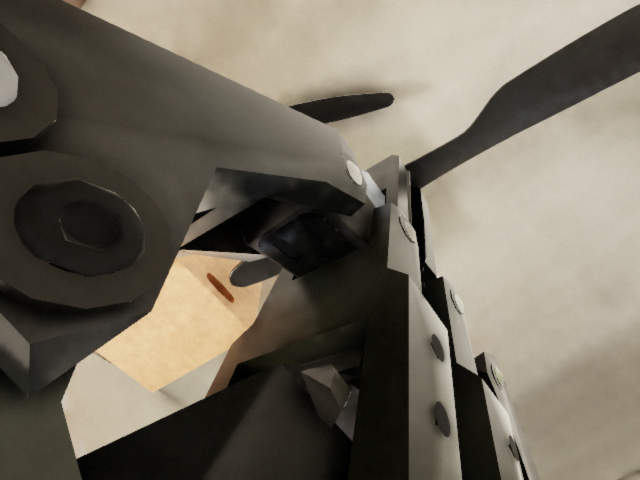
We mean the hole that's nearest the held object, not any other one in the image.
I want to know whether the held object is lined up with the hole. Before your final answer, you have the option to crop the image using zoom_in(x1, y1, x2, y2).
zoom_in(190, 230, 290, 330)
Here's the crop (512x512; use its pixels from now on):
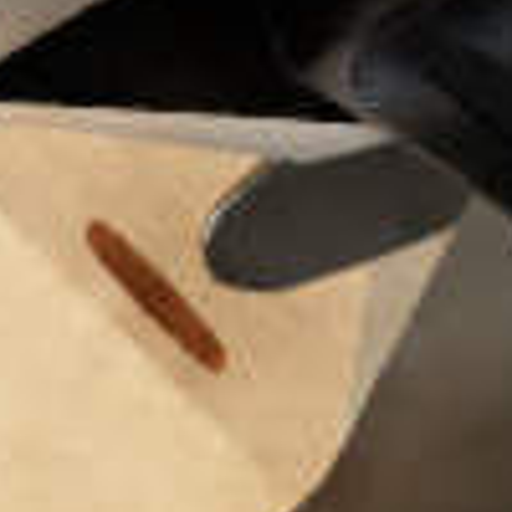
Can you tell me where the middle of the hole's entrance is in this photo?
(157, 297)
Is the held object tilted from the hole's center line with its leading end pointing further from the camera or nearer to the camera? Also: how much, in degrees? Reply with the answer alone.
further, 5°
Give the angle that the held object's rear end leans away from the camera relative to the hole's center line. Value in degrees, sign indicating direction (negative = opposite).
-5
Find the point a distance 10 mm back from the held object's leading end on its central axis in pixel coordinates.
(319, 206)
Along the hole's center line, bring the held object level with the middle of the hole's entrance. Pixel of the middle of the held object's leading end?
(161, 302)
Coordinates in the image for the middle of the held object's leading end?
(214, 268)
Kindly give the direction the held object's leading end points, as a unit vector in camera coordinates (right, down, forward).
[-0.82, 0.48, 0.32]
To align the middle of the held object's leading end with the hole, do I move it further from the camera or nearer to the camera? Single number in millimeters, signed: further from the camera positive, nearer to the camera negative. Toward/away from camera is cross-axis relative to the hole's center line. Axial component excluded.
-0.1
